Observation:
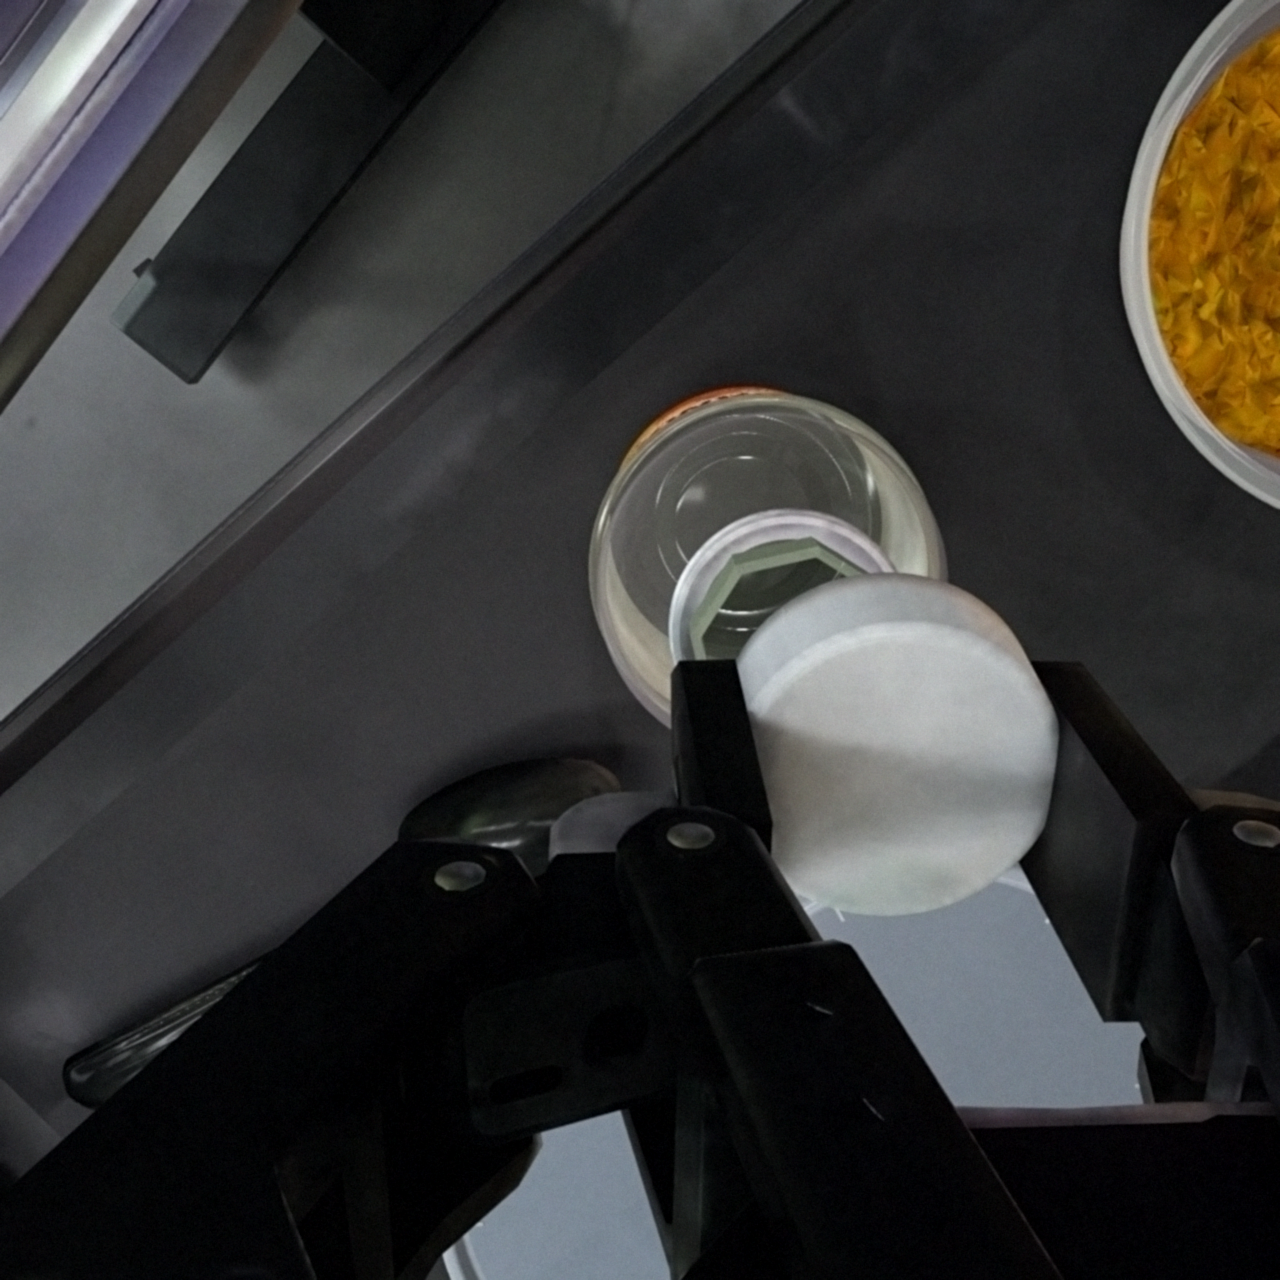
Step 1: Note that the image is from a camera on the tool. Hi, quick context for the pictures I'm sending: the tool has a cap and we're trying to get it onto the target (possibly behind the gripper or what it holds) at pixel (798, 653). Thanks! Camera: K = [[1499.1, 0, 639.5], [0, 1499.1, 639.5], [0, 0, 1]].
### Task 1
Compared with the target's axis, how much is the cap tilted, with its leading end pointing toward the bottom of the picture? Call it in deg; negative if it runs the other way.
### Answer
-12
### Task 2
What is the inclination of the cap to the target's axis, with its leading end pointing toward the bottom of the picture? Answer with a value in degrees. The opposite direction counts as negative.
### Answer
-12
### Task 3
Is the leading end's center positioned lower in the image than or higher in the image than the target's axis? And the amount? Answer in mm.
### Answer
0.6 mm higher
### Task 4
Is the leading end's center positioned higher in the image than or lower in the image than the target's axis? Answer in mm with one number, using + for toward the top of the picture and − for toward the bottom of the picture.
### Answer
0.6
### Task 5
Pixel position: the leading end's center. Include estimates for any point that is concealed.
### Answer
[876, 717]
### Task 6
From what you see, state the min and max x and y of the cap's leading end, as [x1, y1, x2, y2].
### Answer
[720, 570, 1034, 852]
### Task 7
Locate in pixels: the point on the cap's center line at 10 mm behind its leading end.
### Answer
[891, 760]
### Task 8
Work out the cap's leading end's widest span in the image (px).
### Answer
316
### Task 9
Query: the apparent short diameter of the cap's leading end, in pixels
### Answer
278
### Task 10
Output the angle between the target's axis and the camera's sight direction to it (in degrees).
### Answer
13
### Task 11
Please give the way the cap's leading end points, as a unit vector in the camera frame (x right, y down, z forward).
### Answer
[-0.01, -0.40, 0.92]
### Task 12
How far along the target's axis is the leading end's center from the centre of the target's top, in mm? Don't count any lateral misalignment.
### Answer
Hard to tell from nearly end-on: about 27 to 48 mm. A side view would settle it.
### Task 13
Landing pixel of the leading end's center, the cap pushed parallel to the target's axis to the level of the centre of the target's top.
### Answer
[837, 649]
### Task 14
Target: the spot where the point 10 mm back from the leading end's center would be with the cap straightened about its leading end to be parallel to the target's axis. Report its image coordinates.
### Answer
[890, 741]
